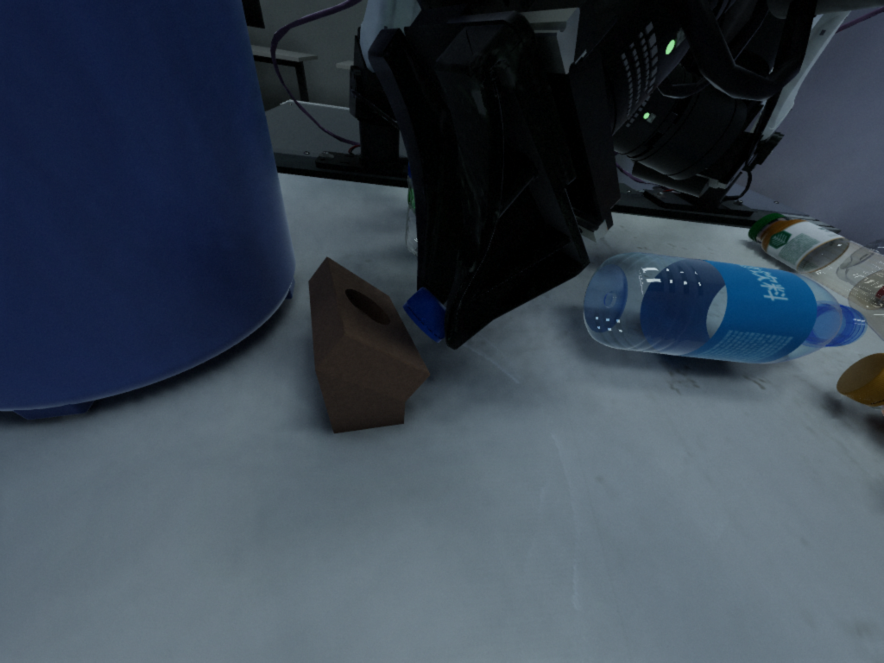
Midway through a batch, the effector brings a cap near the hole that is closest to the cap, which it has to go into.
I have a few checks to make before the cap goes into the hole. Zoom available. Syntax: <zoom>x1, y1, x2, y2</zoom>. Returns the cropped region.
<zoom>330, 280, 500, 450</zoom>
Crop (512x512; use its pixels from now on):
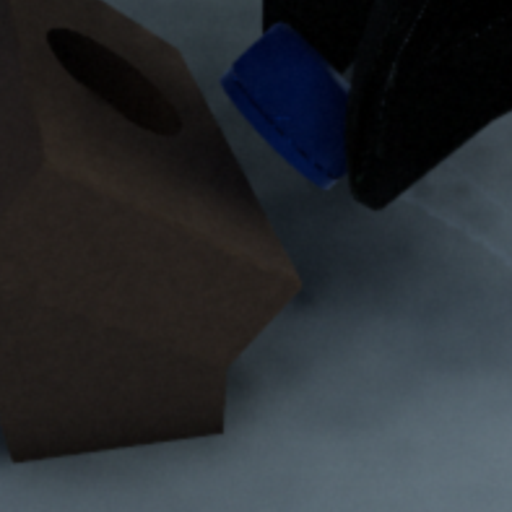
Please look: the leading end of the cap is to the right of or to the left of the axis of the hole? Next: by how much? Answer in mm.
28.4 mm right
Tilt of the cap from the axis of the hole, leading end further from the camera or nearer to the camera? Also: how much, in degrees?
4 degrees nearer
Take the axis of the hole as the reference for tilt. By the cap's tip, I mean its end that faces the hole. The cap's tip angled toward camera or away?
toward
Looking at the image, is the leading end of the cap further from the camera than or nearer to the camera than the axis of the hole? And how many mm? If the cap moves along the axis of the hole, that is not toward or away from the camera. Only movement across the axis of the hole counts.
1.4 mm nearer
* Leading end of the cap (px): (275, 132)
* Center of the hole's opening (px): (117, 81)
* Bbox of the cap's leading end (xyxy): [219, 76, 329, 189]
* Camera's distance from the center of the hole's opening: 16.8 cm
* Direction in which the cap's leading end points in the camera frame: [-0.72, 0.68, 0.11]
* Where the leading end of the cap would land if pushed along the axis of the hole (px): (234, 179)
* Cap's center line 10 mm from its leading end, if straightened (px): (309, 93)
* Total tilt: 7 degrees
